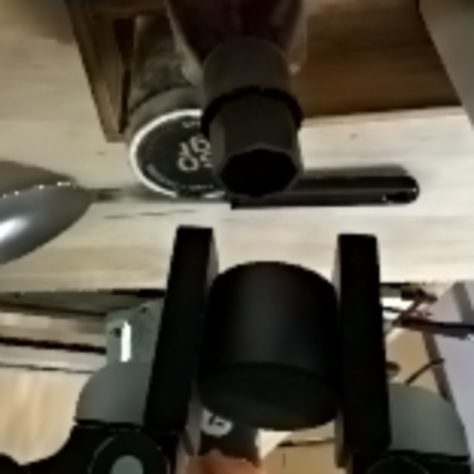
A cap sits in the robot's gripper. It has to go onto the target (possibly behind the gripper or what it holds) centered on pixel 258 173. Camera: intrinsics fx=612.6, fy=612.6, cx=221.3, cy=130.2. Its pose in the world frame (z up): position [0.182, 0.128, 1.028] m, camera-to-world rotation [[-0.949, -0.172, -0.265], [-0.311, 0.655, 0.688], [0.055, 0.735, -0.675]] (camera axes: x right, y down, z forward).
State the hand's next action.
Swing the cap's back end 9° to the right and 5° away from the viewer, pivoting on its leading end. Then guide it straight on.
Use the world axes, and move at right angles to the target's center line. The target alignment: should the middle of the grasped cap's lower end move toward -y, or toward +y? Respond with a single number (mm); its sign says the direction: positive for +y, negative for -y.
+0.3
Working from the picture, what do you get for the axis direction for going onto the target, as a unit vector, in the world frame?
[0.00, 0.00, -1.00]
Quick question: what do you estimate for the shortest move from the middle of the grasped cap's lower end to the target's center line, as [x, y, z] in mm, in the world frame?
[-0.3, 0.3, 0.0]
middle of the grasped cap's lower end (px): x=273, y=299
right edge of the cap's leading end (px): x=340, y=301
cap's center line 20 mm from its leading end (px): x=267, y=400
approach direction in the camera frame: [-0.06, -0.74, 0.68]
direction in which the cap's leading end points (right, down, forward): [0.11, -0.68, 0.72]
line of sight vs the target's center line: 52°
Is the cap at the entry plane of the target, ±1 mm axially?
no
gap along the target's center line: 32.2 mm
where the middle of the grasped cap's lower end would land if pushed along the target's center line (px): x=258, y=172
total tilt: 11°
